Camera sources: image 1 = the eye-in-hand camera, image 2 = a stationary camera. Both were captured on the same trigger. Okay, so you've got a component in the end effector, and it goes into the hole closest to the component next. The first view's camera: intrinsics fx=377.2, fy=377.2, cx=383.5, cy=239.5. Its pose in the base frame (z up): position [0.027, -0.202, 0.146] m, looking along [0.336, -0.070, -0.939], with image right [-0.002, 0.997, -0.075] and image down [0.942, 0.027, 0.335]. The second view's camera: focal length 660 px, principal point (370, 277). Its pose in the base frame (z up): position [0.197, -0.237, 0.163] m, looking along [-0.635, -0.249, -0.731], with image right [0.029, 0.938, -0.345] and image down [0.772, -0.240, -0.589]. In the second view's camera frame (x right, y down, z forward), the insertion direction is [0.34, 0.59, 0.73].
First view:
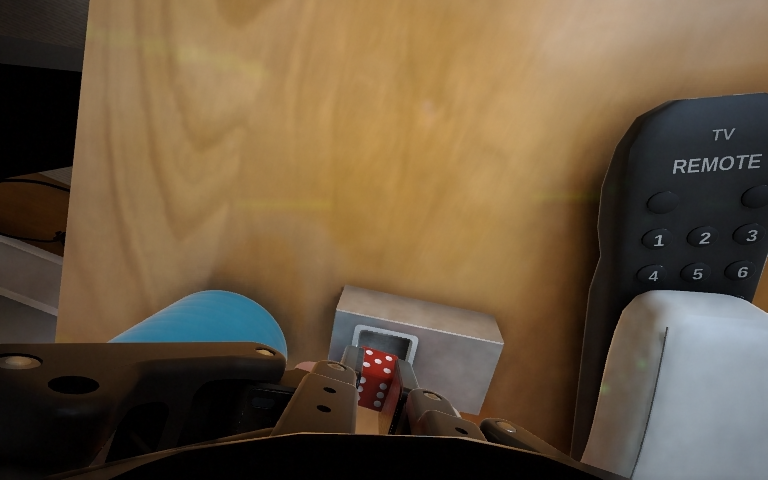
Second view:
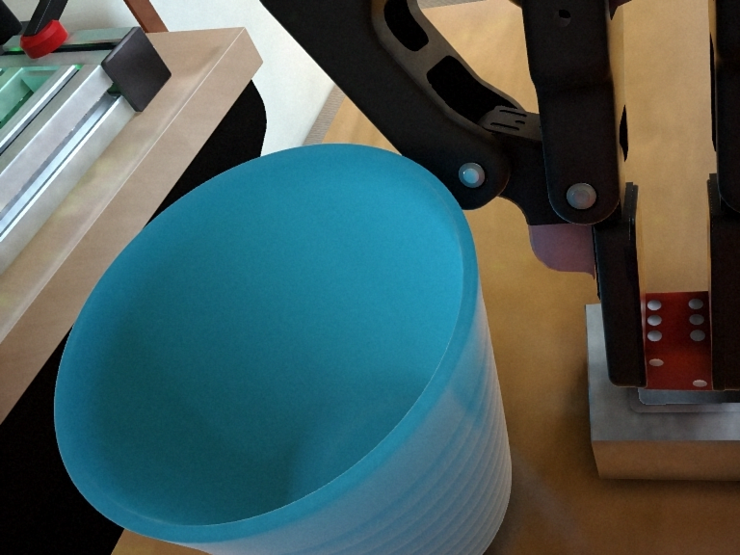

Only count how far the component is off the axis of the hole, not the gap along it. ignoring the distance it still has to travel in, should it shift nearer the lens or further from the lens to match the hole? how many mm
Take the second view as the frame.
further from the lens, 2.6 mm
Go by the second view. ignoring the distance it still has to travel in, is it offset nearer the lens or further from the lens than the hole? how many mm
nearer the lens, 2.6 mm
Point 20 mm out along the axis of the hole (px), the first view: (376, 392)
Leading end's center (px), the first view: (374, 366)
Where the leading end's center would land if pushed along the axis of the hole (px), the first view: (375, 360)
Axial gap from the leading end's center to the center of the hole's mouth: 3.5 mm
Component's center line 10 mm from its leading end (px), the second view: (676, 335)
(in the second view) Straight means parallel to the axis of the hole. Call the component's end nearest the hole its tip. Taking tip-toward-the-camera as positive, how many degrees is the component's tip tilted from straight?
3 degrees
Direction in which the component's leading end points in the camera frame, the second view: [0.36, 0.63, 0.69]
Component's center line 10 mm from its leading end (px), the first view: (371, 382)
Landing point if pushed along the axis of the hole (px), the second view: (678, 369)
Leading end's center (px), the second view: (678, 361)
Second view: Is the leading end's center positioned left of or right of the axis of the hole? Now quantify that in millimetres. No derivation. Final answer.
Left, 1.6 mm
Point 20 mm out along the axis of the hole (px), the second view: (687, 309)
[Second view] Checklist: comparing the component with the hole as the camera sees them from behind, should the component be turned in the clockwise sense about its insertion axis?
No
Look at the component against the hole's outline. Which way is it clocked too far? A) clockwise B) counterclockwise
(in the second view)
A
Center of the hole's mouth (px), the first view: (381, 356)
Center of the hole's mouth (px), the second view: (686, 359)
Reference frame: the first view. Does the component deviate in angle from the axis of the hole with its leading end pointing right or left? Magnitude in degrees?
Right, 1 degree
